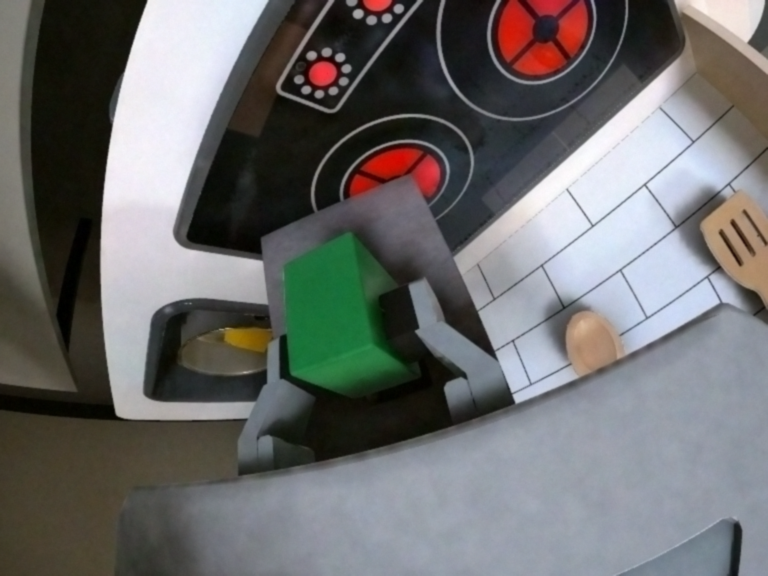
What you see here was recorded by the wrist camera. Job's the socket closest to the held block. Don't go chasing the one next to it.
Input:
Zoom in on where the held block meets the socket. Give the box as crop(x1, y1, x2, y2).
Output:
crop(280, 270, 470, 460)
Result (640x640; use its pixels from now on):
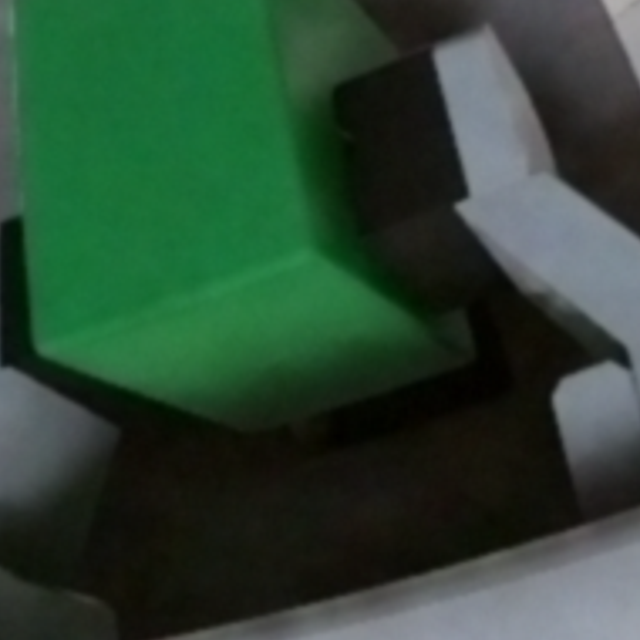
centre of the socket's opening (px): [360, 276]
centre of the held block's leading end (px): [327, 236]
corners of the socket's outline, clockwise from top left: [222, 175], [416, 100], [517, 388], [300, 462]
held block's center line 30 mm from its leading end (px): [179, 129]
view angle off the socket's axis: 21°
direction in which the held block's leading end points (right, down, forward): [0.41, 0.43, 0.80]
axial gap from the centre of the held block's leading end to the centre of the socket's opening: 17.3 mm
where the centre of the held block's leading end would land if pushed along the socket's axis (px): [366, 277]
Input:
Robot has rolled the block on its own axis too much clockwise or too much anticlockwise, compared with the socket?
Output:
clockwise
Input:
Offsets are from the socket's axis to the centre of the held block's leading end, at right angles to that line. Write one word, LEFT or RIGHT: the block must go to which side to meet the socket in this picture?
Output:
LEFT
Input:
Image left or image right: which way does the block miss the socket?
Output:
Image right
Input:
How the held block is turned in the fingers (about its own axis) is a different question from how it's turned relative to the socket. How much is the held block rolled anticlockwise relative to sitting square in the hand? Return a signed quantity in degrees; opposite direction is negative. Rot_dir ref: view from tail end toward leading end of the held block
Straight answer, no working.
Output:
-1
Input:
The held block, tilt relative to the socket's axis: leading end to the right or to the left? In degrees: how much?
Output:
right, 10°
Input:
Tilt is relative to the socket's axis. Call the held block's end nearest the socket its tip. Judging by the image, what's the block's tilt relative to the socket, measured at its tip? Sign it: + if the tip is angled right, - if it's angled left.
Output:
10°
